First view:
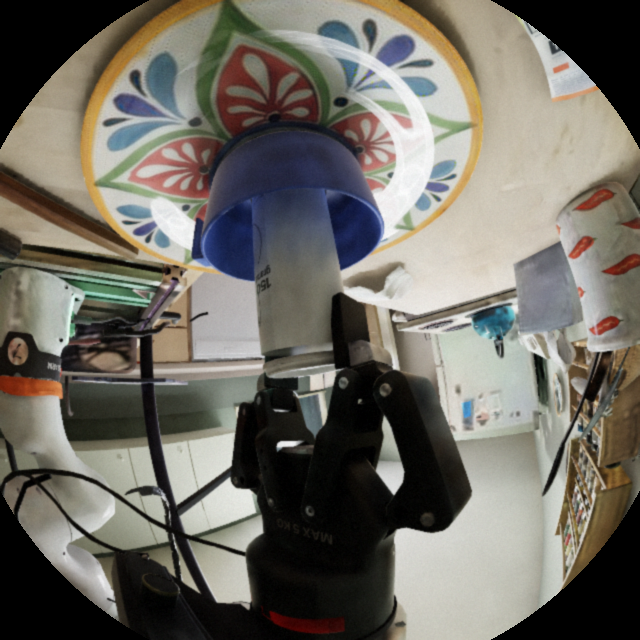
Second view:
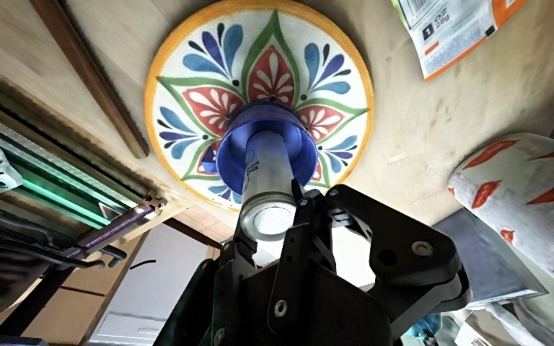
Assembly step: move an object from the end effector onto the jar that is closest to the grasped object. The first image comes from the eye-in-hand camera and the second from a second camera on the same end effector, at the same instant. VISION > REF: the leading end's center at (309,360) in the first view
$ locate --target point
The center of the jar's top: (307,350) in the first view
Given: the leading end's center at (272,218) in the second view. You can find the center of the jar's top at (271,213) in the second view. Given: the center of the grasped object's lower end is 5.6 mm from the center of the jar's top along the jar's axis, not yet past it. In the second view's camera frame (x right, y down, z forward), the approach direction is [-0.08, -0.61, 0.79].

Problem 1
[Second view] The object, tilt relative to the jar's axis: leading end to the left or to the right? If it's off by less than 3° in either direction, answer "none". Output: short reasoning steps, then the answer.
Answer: Leading end at (272,218)
10 mm back along its center line: (274,229)
If it were straight, that would be at (273,230)
The difference has a component of 0.4 px to the right
At about 1.37 px/mm, that's 0.4 / 1.37 = 0.3 mm
Its back end leans asin(0.3 / 10) = 2° that way, so its leading end points to the left
Answer: none

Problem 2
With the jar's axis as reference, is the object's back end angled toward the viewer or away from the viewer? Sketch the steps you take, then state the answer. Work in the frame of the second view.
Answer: If it were straight, the object would be seen about 53° from end-on
It's seen about 49° from end-on
Its back end leans 53 - 49 = 4° toward the viewer, so its leading end points away from the viewer
Answer: Toward

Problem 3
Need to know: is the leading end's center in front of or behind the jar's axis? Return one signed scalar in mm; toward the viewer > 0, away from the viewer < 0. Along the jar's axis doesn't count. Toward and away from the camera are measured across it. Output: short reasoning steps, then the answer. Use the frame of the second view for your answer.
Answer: The second view: leading end at (272,218), jar at (271,213)
The first view: leading end at (309,360), jar at (307,350)
Let g be the gap along the axis, d the offset away from the second view's camera, and s the offset to the right in the second view
s ≈ 0.7 mm
In the second view it looks 4.2 mm out along the axis: 0.78 g + 0.62 d = 4.2
In the first view it looks 5.6 mm out along the axis: 1.0 g + 0.09 d - 0.02 s = 5.6
Solving: g = 5.6 mm, d = -0.3 mm
Answer: 0.3
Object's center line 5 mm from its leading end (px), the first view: (311,369)
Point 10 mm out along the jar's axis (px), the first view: (309,368)
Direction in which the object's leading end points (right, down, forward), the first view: [-0.15, -0.95, 0.29]
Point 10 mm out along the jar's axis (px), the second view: (272,224)
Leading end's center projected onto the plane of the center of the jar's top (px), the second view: (272,213)
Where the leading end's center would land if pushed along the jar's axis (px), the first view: (308,350)
